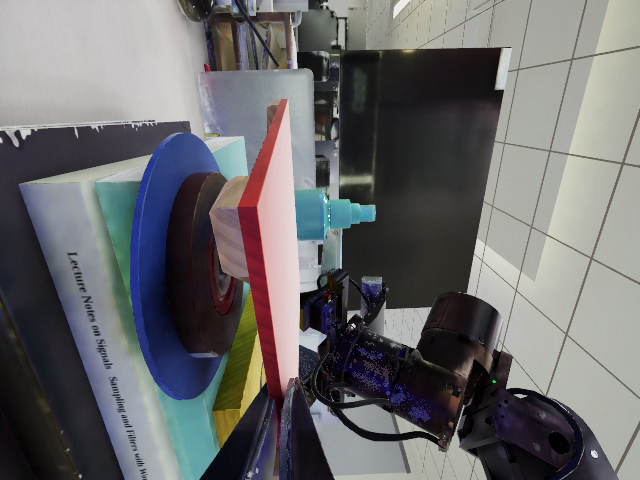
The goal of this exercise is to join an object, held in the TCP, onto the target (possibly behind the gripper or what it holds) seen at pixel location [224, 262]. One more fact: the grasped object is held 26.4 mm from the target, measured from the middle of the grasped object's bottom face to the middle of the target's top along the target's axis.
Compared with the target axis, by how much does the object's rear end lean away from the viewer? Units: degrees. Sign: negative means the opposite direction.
0
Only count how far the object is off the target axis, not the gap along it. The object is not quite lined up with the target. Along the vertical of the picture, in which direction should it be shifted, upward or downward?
Upward
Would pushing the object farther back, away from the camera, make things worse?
No
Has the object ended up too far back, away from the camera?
No
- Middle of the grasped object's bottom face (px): (270, 270)
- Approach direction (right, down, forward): [-1.00, 0.03, -0.02]
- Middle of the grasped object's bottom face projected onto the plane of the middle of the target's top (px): (213, 272)
